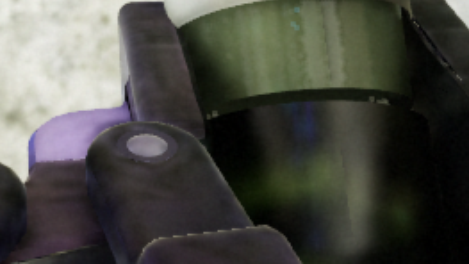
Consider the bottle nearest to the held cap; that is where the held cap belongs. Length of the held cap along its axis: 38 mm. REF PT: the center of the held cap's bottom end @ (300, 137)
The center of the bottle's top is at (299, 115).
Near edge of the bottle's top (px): (296, 89)
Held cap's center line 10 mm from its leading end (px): (310, 220)
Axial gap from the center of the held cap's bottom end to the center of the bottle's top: 2.6 mm
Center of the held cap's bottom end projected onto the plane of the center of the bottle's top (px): (297, 116)
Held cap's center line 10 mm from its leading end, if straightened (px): (311, 220)
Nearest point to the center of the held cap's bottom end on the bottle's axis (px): (302, 136)
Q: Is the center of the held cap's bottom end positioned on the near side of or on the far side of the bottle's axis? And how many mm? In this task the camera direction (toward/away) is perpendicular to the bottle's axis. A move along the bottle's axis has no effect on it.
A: 0.4 mm to the far side
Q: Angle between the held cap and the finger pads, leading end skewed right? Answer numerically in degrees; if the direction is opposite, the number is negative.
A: 0
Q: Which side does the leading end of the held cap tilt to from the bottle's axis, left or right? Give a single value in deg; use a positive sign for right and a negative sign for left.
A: 0
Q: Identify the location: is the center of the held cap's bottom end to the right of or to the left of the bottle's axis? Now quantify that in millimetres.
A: 0.3 mm left
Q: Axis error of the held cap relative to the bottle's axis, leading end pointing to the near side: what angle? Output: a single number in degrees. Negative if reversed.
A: -4
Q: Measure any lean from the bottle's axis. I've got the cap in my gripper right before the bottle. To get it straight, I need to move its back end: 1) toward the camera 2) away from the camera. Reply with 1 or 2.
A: 2
